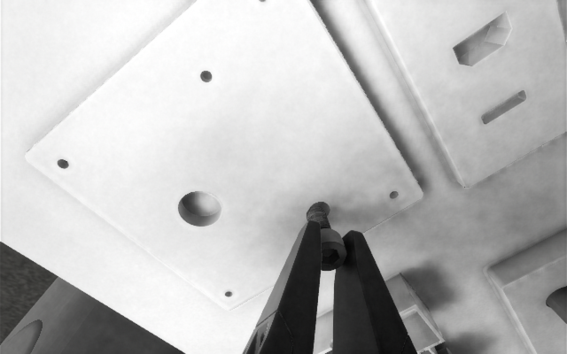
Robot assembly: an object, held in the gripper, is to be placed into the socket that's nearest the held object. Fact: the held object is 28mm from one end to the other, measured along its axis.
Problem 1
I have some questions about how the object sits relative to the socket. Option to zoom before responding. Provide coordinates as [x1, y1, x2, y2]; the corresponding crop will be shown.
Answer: [250, 170, 350, 270]
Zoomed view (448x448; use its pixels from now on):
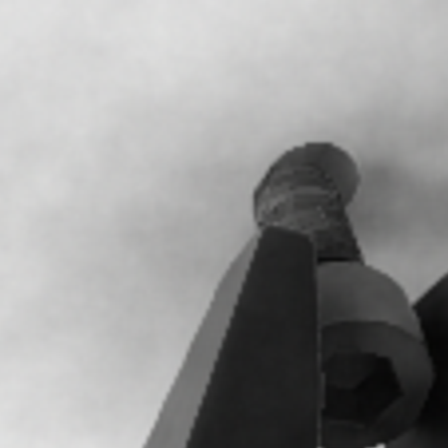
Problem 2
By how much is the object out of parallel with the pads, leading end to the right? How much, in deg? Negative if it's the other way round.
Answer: 0
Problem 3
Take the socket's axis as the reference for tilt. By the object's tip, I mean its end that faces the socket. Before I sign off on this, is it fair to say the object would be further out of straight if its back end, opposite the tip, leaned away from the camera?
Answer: No
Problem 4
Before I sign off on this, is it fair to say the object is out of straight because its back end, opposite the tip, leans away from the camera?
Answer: No
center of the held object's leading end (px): (294, 199)
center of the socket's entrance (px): (312, 183)
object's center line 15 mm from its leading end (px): (322, 290)
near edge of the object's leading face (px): (283, 162)
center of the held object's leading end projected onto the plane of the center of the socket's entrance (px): (291, 189)
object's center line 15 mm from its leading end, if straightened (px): (325, 303)
